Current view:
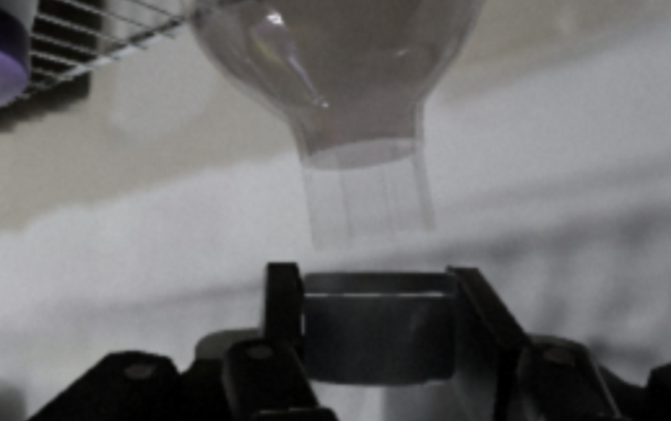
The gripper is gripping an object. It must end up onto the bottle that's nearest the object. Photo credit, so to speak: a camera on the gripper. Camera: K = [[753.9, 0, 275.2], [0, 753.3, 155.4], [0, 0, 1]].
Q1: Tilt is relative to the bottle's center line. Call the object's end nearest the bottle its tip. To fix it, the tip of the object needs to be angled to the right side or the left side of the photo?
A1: It needs to be angled to the left side.

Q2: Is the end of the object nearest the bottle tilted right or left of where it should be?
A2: right

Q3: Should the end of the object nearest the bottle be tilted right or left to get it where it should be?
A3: left
